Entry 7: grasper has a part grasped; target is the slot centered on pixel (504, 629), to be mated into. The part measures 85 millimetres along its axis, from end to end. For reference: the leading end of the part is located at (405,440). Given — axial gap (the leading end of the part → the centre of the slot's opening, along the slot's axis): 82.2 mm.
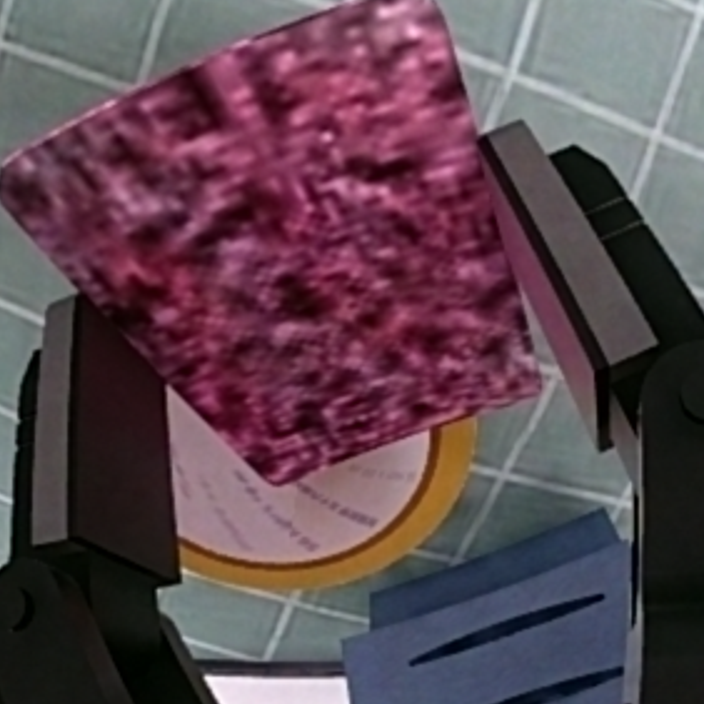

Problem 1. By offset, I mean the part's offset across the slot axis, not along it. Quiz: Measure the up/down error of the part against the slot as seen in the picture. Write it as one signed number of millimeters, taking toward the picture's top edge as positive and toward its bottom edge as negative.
+10.8 mm

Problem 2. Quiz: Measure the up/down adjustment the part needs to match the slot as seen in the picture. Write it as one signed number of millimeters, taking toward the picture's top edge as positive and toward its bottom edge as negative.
-10.8 mm

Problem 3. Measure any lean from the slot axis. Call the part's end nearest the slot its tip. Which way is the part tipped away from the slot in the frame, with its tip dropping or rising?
rising

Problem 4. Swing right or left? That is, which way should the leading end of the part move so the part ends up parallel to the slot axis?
right

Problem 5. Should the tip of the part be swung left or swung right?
It should be swung right.
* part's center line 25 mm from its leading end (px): (364,374)
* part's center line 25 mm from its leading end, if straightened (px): (354,359)
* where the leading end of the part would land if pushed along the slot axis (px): (506,593)
